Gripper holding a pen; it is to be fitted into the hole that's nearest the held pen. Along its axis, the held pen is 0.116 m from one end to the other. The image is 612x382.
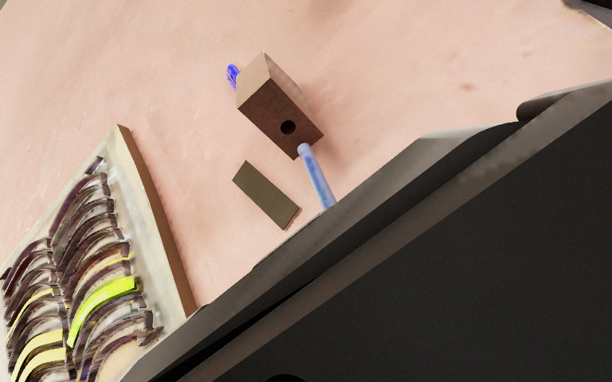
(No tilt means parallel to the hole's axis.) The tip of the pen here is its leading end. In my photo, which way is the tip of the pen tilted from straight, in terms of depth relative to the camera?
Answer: Toward the camera

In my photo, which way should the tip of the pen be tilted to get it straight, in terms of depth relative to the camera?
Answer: Away from the camera

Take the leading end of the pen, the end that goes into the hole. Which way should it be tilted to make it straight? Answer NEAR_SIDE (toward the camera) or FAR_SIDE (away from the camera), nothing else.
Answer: FAR_SIDE

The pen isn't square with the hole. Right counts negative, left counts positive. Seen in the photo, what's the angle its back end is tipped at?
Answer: -5°

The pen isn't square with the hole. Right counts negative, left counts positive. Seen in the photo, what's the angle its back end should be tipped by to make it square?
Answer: 5°

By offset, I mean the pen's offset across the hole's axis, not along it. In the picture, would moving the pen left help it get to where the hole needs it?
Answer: Yes

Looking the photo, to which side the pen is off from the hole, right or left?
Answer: Right

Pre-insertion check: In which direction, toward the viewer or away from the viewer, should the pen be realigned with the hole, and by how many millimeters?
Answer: Toward the viewer, 12.4 mm
